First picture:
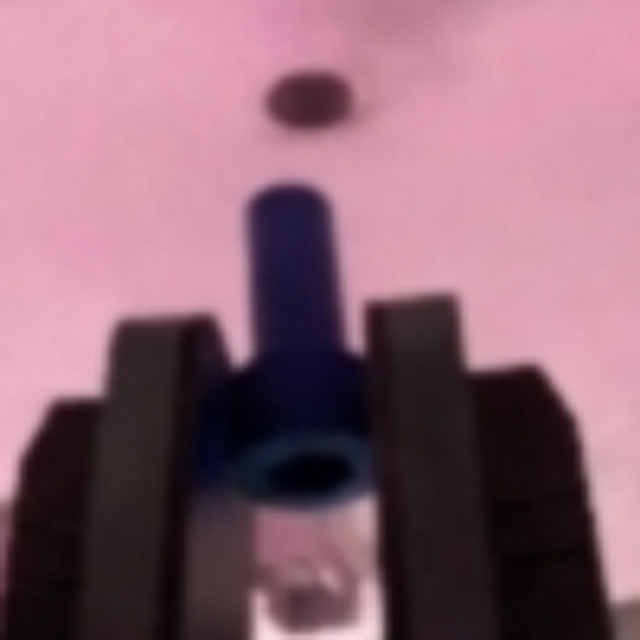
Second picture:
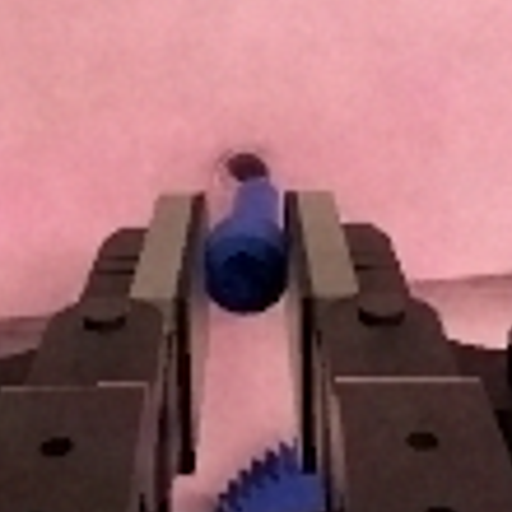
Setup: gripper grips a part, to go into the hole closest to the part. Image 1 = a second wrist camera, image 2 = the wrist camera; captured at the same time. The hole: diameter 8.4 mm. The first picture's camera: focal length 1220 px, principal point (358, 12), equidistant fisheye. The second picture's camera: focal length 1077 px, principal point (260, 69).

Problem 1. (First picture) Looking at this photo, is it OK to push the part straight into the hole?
No. Tilt the part's tail end 7° away from the viewer, pivoting on its leading end. Move the part 2.7 mm to the right. Then push it straight in.
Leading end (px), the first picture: (288, 209)
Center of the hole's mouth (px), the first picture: (310, 103)
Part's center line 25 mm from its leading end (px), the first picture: (310, 455)
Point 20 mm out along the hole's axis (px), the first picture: (325, 284)
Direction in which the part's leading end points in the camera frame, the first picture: [-0.10, -0.62, 0.78]
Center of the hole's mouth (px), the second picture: (244, 177)
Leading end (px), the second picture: (257, 200)
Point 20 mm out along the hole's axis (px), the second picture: (237, 210)
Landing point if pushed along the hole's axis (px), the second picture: (259, 180)
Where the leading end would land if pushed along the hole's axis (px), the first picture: (281, 103)
